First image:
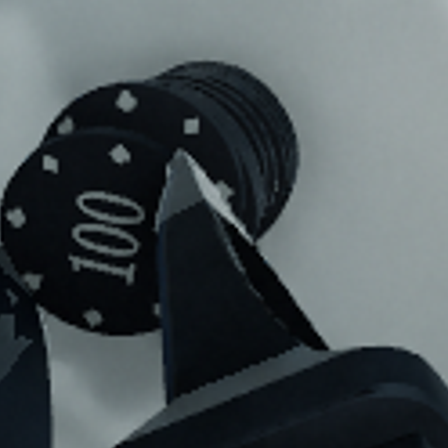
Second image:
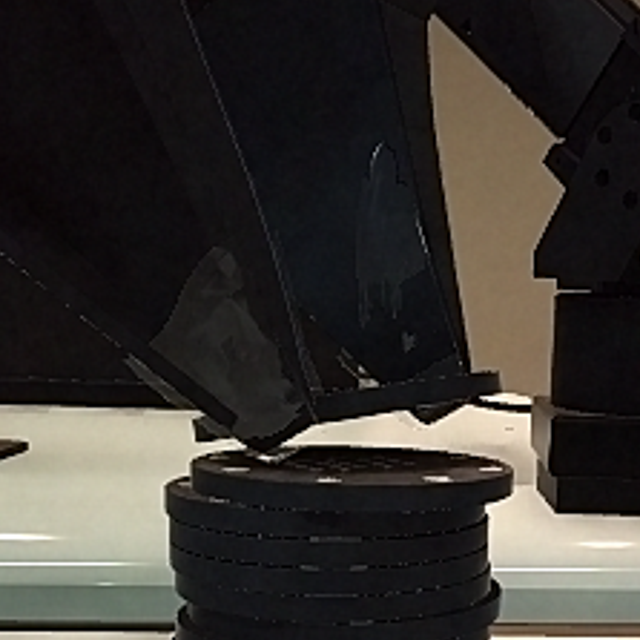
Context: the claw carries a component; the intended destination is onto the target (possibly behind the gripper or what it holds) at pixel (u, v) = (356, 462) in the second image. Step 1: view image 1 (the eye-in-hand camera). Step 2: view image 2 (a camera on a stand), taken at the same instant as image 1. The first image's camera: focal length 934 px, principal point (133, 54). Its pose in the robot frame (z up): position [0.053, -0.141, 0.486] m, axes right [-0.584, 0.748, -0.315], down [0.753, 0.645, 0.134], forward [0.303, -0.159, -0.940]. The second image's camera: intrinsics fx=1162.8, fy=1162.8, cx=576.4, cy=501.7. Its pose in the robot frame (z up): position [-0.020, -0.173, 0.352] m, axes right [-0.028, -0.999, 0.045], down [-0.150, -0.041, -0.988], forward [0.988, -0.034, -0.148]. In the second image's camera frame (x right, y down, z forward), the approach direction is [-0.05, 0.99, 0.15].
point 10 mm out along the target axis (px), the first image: (115, 207)
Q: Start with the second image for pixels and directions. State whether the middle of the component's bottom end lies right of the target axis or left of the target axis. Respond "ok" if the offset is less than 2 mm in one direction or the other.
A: ok
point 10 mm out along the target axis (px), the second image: (357, 380)
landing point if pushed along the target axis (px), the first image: (119, 221)
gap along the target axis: 4.9 mm
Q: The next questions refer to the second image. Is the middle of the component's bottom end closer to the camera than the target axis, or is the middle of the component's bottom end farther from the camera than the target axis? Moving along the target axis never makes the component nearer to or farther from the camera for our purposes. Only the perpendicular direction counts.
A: farther
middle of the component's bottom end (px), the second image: (353, 418)
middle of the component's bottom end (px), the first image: (110, 230)
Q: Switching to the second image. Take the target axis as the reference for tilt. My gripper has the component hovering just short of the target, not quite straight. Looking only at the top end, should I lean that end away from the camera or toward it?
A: Toward the camera.
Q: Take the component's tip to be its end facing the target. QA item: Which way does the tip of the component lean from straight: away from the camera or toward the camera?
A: The tip leans 5° toward the camera.
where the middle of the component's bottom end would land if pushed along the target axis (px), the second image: (352, 456)
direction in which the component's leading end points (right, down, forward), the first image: [0.19, -0.31, 0.93]
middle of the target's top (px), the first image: (133, 191)
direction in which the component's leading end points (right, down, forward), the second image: [0.16, 0.98, 0.10]
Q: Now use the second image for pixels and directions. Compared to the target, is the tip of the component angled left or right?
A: Right.
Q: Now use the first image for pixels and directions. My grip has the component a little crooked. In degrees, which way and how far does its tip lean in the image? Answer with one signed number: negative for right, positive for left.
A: 7°
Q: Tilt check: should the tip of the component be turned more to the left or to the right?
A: right
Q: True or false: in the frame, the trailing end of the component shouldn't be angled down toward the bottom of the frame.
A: True
